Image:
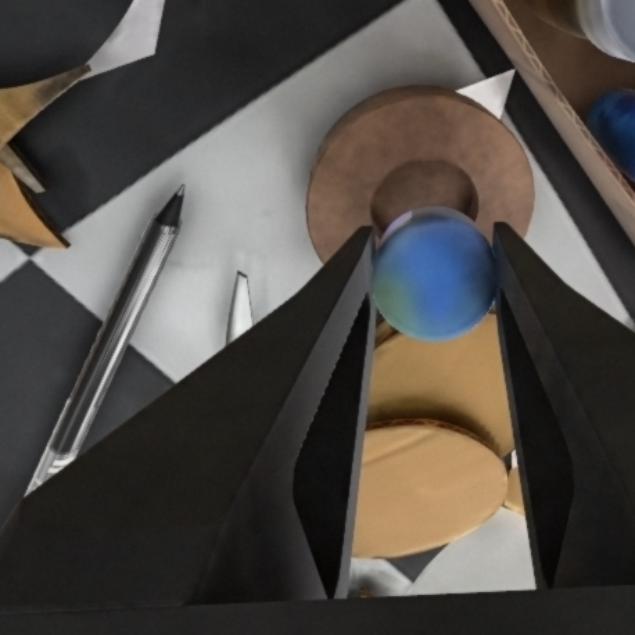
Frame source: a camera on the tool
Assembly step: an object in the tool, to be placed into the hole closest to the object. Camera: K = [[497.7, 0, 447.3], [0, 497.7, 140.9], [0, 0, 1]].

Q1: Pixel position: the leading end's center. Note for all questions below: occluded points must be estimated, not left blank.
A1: [433, 263]
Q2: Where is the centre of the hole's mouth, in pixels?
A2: [425, 209]
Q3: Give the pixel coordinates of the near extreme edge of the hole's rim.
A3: [409, 160]
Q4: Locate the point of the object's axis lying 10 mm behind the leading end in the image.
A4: [435, 276]
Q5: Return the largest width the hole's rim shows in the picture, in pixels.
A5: 110
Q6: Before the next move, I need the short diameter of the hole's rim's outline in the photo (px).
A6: 99
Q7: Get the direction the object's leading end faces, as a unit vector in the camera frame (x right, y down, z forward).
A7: [-0.06, -0.05, 1.00]
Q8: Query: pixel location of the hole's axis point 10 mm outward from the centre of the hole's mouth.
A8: [431, 226]
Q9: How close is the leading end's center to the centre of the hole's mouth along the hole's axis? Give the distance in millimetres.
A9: 14.0 mm
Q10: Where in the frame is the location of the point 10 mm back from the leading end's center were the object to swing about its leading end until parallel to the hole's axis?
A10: [440, 286]
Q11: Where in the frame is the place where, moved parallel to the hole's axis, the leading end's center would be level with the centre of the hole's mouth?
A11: [425, 236]
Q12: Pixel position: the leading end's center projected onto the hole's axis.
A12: [433, 233]
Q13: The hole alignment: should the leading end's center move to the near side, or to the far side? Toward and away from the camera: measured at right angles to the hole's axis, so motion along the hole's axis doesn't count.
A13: near side
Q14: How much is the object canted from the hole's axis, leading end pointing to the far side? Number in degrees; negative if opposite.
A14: 16
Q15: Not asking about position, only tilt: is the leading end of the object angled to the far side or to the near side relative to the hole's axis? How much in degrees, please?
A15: 16° to the far side
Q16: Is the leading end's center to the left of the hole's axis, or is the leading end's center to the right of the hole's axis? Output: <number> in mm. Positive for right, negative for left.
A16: -2.3
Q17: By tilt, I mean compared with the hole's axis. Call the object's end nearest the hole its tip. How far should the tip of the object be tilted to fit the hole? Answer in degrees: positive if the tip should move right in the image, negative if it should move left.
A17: -3°
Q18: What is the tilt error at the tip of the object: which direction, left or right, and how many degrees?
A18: Right, 3°
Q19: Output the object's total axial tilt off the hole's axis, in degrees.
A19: 16
